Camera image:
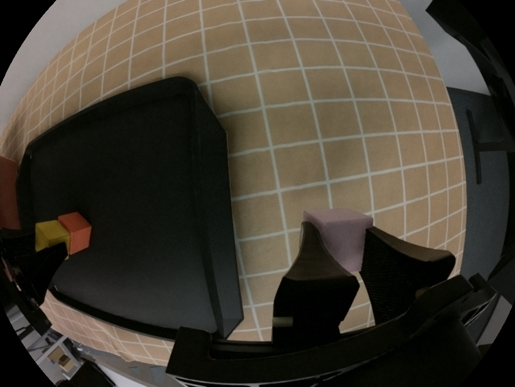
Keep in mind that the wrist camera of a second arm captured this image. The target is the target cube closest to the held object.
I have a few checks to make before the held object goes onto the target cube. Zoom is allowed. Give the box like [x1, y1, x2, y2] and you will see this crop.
[10, 190, 110, 290]
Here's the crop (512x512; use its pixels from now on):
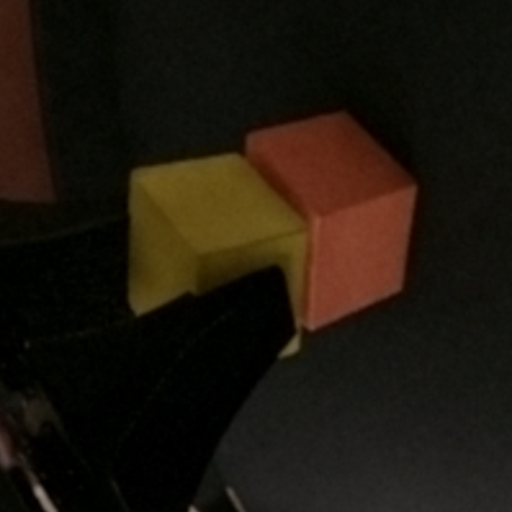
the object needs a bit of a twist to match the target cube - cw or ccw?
cw
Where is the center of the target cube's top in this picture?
(274, 233)
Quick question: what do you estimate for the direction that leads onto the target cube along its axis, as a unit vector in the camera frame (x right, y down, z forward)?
[0.01, -0.10, 0.99]
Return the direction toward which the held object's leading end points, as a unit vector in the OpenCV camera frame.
[-0.04, -0.01, 1.00]
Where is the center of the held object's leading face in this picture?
(266, 251)
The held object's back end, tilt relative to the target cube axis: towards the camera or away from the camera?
Towards
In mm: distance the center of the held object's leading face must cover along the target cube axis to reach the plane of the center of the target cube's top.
2.7 mm
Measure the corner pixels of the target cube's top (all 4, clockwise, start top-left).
(245, 132), (317, 216), (309, 333), (237, 249)
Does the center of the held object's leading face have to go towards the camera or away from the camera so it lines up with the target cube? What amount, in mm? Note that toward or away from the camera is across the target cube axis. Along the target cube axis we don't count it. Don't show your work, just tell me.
Towards, 2.4 mm
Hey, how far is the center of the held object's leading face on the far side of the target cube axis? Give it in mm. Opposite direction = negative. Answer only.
2.4
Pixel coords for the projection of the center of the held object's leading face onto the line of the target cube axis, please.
(266, 236)
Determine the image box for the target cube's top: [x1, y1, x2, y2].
[237, 132, 317, 333]
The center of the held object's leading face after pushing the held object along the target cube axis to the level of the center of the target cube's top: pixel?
(274, 248)
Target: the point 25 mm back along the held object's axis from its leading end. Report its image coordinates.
(189, 271)
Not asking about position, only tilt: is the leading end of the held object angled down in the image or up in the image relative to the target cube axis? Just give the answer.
Down
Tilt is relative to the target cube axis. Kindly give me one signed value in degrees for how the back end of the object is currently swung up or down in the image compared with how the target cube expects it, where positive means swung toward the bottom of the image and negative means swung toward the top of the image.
-4°
